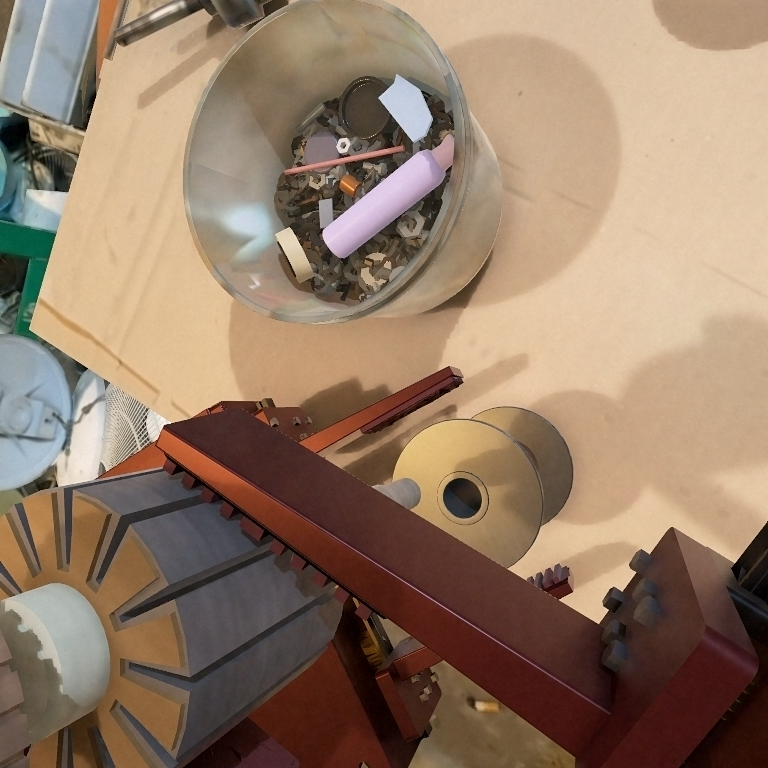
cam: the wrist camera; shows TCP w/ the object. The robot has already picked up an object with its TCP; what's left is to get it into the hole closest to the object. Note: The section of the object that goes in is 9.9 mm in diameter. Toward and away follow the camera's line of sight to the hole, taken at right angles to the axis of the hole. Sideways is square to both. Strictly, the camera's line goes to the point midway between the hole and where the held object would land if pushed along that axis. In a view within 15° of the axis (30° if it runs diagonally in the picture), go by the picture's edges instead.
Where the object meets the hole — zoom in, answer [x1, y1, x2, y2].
[370, 420, 500, 550]
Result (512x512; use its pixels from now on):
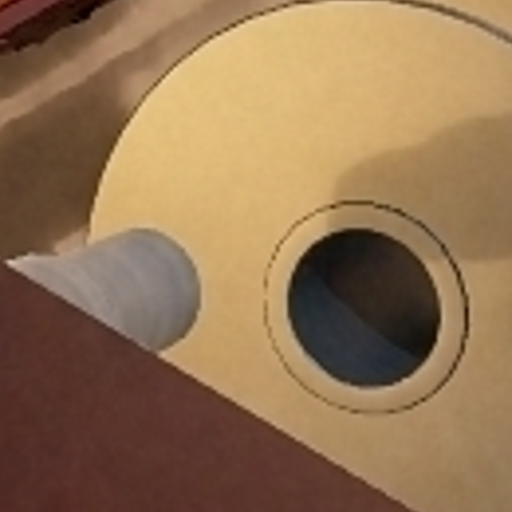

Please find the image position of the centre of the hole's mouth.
(363, 308)

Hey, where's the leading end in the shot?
(149, 287)

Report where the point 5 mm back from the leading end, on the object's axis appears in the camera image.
(123, 298)

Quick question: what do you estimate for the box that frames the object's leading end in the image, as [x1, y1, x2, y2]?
[94, 226, 206, 347]

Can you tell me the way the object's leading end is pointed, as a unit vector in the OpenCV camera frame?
[0.44, -0.03, 0.90]

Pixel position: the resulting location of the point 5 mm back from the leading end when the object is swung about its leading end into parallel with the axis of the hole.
(124, 299)

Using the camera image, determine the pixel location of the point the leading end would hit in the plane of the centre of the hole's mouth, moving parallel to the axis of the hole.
(257, 233)

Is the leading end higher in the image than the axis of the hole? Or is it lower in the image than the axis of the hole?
Higher

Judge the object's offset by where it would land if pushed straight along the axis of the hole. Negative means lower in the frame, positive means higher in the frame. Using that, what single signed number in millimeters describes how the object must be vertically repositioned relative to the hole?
-10.2 mm

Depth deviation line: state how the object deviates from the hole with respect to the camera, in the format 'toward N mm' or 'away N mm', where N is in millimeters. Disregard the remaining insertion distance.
away 5.3 mm

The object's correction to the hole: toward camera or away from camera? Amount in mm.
Toward camera, 5.3 mm.
